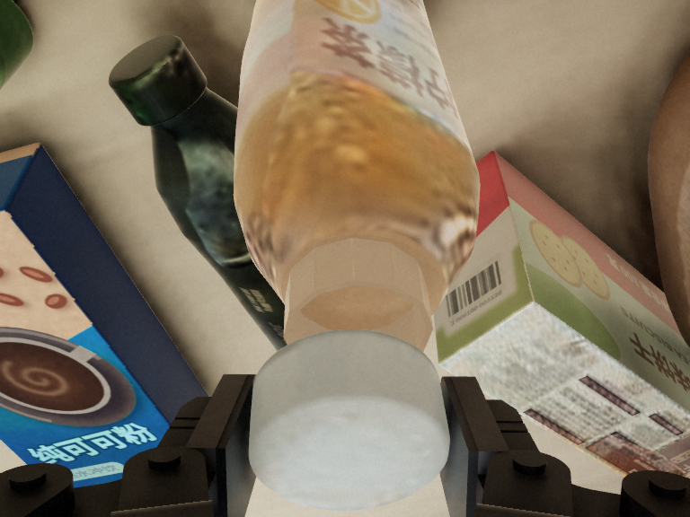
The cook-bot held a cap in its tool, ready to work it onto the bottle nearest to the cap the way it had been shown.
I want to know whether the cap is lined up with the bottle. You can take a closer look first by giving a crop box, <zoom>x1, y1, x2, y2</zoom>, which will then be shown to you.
<zoom>110, 147, 480, 517</zoom>
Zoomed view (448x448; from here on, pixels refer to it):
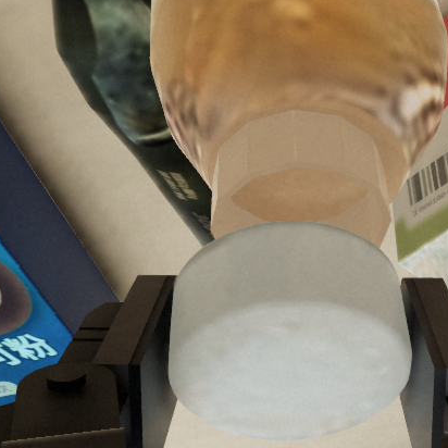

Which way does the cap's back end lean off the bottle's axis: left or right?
Right

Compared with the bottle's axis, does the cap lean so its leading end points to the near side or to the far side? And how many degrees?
0.9° to the far side

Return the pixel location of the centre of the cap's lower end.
(286,295)

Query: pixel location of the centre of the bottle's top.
(300,226)

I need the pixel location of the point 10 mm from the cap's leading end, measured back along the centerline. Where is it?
(288,344)

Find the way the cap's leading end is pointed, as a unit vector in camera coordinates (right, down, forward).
[-0.05, -0.66, 0.75]

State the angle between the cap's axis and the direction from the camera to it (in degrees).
52.0

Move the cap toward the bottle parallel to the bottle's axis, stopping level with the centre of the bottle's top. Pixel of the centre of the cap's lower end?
(284,227)

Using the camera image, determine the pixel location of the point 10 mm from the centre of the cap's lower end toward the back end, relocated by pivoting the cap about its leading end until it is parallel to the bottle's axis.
(287,344)

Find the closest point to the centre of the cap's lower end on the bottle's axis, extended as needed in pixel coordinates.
(303,293)
